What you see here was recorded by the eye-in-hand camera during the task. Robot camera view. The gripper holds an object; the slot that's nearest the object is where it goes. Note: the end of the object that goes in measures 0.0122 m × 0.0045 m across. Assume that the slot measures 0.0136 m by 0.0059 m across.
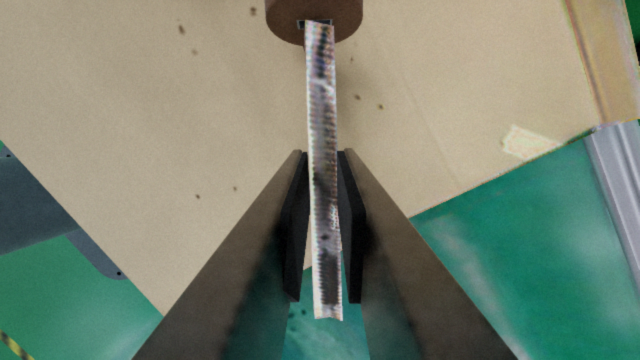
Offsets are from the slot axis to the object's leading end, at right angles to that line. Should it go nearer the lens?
No
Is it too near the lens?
Yes
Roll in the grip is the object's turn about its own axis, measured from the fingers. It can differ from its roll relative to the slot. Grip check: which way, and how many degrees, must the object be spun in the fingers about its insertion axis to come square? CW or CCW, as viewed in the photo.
CCW 11.6°
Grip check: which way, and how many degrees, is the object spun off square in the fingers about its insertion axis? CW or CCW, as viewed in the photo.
CW 11.6°
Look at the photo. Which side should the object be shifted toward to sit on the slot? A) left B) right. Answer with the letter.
A
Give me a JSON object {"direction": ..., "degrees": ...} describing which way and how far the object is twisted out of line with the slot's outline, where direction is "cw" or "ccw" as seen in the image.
{"direction": "cw", "degrees": 9.6}
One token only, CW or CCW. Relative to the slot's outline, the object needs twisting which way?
CCW
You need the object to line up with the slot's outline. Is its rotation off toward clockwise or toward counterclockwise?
It's off toward clockwise.
